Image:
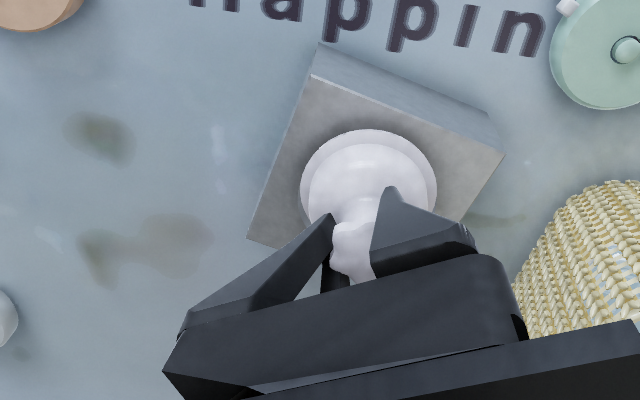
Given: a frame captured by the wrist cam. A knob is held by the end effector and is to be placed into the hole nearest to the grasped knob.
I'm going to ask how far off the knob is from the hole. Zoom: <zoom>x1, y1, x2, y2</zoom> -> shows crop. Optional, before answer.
<zoom>230, 0, 530, 300</zoom>
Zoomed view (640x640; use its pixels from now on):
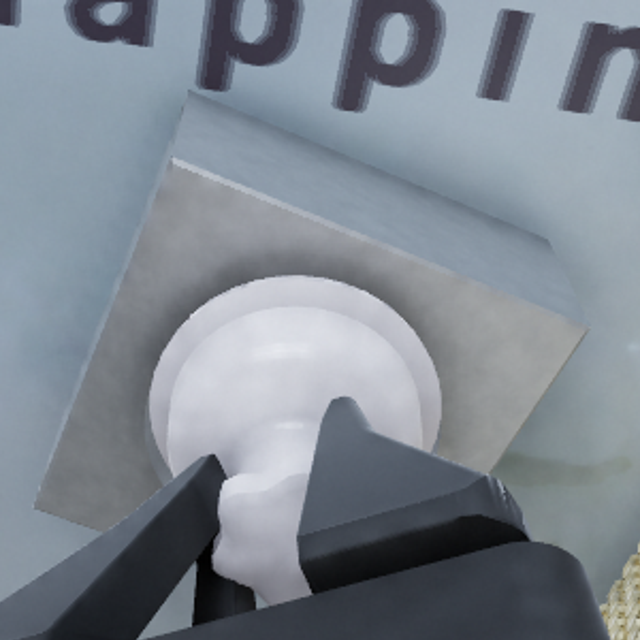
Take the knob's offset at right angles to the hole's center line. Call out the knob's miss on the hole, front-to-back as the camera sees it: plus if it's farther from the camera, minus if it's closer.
-9.6 mm
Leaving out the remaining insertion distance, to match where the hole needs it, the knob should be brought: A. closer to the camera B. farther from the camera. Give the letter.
B
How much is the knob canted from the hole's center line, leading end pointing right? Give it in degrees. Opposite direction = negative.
0
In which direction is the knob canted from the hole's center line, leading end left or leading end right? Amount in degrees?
0°
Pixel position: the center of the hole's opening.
(291, 433)
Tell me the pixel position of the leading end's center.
(293, 405)
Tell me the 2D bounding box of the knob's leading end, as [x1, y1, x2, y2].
[153, 275, 437, 520]
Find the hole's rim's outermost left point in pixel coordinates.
(144, 433)
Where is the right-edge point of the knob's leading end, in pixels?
(437, 405)
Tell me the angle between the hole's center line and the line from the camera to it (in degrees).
33
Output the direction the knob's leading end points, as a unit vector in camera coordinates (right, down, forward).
[0.08, -0.52, 0.85]
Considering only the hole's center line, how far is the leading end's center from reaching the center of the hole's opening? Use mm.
5.2 mm
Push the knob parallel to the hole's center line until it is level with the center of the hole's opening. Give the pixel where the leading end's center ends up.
(293, 391)
